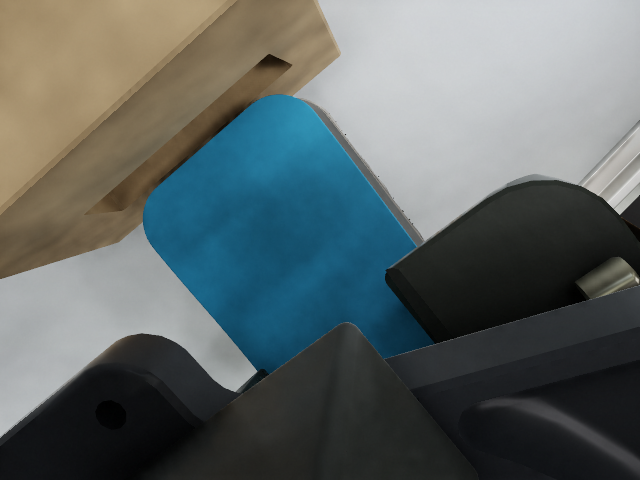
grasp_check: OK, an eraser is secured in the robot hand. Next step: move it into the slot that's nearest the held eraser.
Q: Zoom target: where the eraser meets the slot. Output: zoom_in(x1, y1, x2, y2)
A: zoom_in(70, 0, 460, 390)
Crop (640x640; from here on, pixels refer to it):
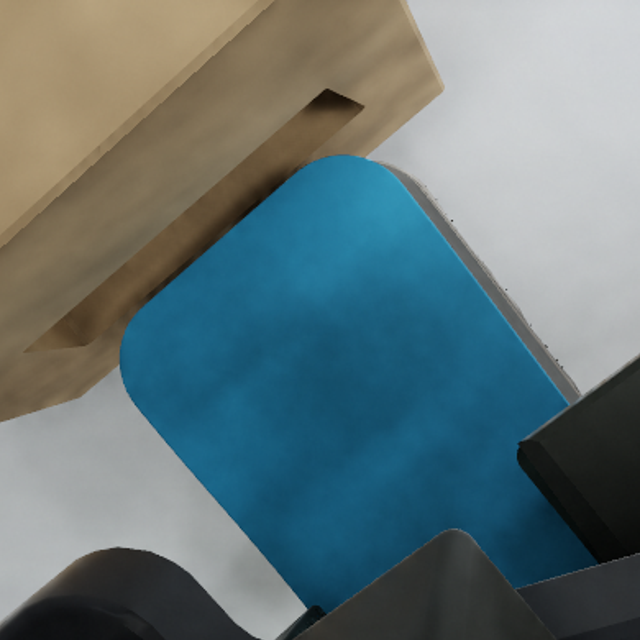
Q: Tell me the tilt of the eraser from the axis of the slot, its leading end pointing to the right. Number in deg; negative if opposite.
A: 0
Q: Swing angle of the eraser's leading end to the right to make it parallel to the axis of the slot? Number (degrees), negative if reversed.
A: 0
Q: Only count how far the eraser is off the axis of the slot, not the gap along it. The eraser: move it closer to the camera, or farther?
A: Closer
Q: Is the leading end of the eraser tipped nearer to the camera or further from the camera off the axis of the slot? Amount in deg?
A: further, 1°
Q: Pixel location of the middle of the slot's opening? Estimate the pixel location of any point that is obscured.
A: (196, 228)
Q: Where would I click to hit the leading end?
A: (233, 238)
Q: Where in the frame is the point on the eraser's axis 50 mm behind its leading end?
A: (448, 508)
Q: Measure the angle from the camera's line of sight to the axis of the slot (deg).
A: 76°
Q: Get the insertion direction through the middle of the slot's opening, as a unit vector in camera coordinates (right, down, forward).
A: [-0.62, -0.79, -0.04]
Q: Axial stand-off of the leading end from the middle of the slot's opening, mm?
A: 2.5 mm
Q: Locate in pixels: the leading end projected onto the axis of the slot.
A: (208, 243)
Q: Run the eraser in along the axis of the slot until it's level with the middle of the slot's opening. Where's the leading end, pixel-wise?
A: (223, 224)
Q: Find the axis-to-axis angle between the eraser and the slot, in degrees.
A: 1°
